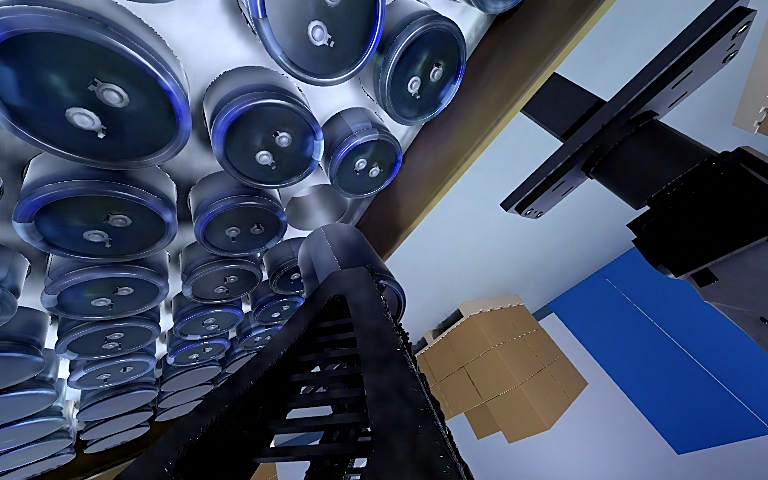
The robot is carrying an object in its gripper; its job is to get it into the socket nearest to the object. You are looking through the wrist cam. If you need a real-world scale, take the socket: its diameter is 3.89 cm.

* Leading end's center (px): (334, 253)
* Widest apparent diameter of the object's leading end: 71 px
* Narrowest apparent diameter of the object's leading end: 58 px
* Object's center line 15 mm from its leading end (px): (341, 268)
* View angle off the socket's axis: 49°
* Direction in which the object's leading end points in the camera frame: [-0.39, -0.46, 0.80]
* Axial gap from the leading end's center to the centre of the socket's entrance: 33.7 mm
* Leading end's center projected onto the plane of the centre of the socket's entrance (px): (314, 210)
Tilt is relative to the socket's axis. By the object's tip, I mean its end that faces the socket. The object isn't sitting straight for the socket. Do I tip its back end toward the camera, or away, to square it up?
Away
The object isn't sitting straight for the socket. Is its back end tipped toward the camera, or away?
Toward
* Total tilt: 25°
